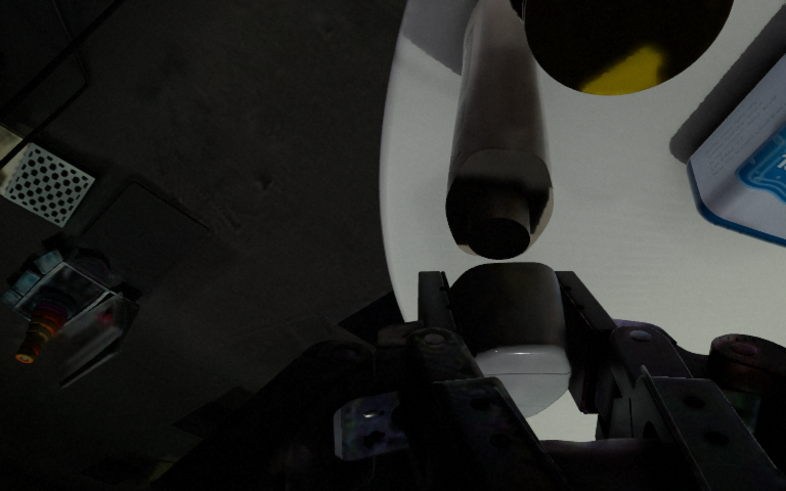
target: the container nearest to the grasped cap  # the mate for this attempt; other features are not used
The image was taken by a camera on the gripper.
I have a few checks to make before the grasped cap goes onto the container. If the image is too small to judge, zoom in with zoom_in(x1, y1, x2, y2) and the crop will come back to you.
zoom_in(360, 160, 650, 450)
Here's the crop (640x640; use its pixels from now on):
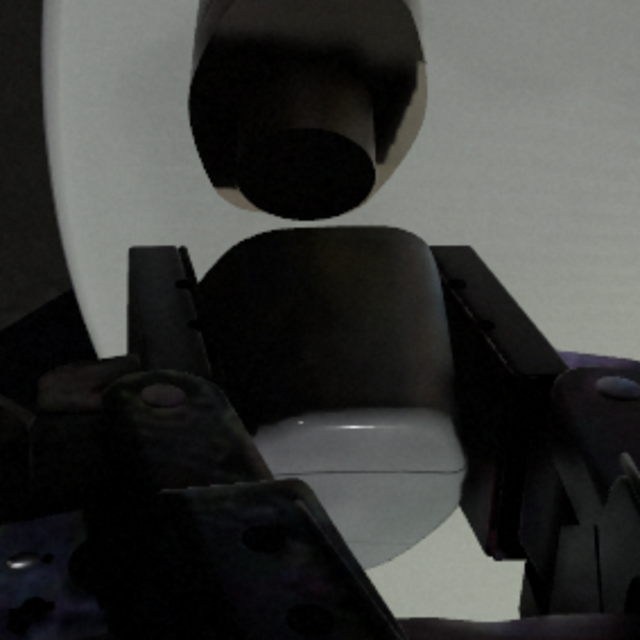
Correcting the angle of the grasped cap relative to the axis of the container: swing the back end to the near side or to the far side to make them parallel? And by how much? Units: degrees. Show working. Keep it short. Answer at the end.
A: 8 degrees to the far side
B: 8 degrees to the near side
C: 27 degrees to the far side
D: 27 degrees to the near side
If it were straight, the grasped cap would be seen about 54° from end-on
It's seen about 62° from end-on
Its back end leans 62 - 54 = 8° to the far side, so its leading end points to the near side
So: B
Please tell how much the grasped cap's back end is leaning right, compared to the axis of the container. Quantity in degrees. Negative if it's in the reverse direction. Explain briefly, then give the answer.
Leading end at (305, 328)
20 mm back along its center line: (328, 484)
If it were straight, that would be at (303, 474)
The difference has a component of 25.0 px right
At about 9.1 px/mm, that's 25.0 / 9.1 = 2.7 mm
Its back end leans asin(2.7 / 20) = 8° that way, so its leading end points left
So: 8
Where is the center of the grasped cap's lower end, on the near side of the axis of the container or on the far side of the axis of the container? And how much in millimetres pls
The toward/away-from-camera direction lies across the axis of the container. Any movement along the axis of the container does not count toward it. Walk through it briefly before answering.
Leading end at (305, 328), container at (306, 176)
Gap along the axis ≈ 22.5 mm
Pushed straight on, it lands at (307, 190)
Its miss has a component of 13.4 px to the far side
Scale that way ≈ 5.07 px/mm
Offset = 13.4 / 5.07 = 2.6 mm
So: 2.6 mm to the far side
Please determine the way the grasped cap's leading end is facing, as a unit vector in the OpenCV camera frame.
[-0.03, -0.82, 0.57]
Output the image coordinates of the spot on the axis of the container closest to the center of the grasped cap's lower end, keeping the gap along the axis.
(304, 315)
